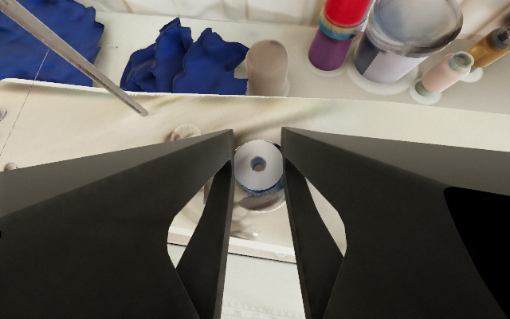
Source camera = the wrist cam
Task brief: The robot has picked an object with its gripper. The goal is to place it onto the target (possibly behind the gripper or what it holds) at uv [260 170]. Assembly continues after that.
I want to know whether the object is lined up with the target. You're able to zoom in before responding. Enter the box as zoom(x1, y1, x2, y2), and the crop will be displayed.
zoom(200, 130, 300, 230)
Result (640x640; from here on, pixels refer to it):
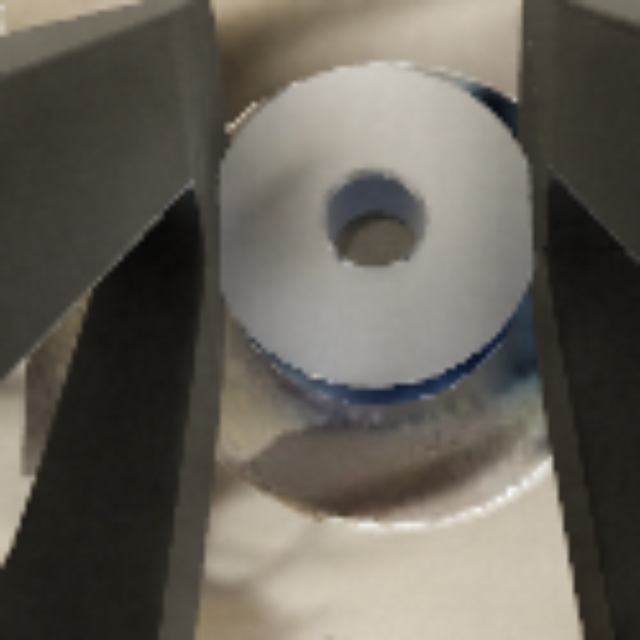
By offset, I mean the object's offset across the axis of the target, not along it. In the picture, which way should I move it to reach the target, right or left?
right
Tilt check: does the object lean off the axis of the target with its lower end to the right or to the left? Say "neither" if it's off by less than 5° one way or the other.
neither
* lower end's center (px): (376, 254)
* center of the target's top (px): (386, 259)
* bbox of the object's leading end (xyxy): [226, 112, 527, 405]
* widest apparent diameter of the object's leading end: 303 px
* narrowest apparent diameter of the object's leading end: 291 px
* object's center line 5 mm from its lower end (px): (374, 235)
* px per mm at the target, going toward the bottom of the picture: 14.0
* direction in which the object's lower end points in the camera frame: [0.04, 0.30, 0.95]
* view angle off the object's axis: 14°
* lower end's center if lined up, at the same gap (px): (385, 256)
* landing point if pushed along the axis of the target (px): (376, 257)
